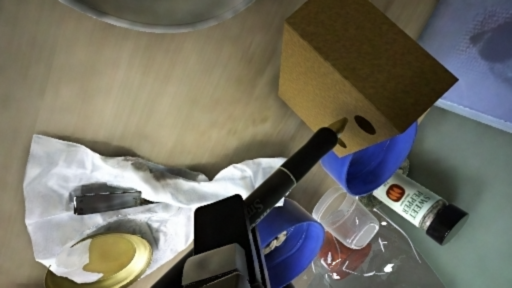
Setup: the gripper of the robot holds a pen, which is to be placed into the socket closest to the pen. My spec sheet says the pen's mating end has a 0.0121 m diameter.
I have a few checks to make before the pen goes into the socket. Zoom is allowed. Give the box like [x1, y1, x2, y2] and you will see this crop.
[270, 70, 410, 210]
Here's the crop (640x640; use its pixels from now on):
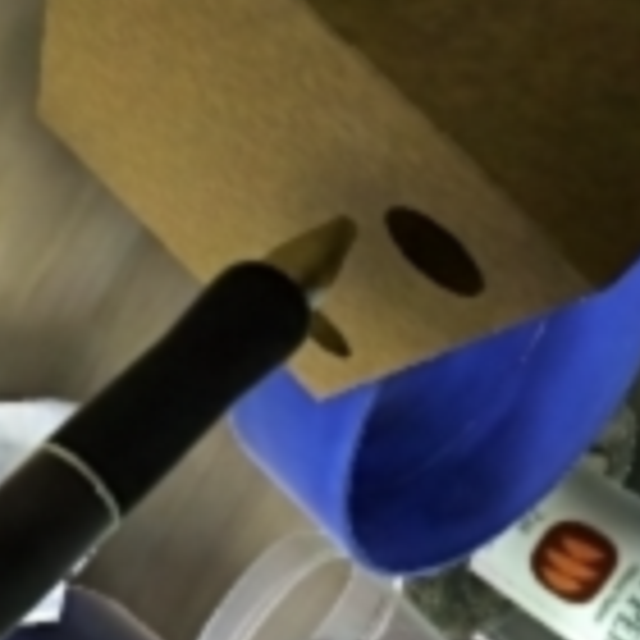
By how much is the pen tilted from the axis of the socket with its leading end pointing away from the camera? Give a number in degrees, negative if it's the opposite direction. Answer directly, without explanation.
16.3
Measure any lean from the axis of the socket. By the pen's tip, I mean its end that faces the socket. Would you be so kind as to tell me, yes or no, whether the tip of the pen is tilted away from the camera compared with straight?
Yes
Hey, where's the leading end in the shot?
(348, 224)
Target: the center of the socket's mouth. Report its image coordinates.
(433, 252)
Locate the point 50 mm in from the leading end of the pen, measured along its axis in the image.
(52, 510)
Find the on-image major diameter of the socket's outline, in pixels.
125 px
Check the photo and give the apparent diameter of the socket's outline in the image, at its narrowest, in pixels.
49 px
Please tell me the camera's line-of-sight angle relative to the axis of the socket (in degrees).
67.6 degrees
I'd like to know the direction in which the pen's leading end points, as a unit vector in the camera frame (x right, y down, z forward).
[0.72, -0.61, 0.34]
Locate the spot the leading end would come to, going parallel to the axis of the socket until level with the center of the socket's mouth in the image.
(381, 194)
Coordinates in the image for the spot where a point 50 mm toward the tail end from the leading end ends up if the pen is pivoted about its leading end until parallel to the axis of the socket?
(30, 520)
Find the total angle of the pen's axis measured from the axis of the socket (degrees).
16.4 degrees
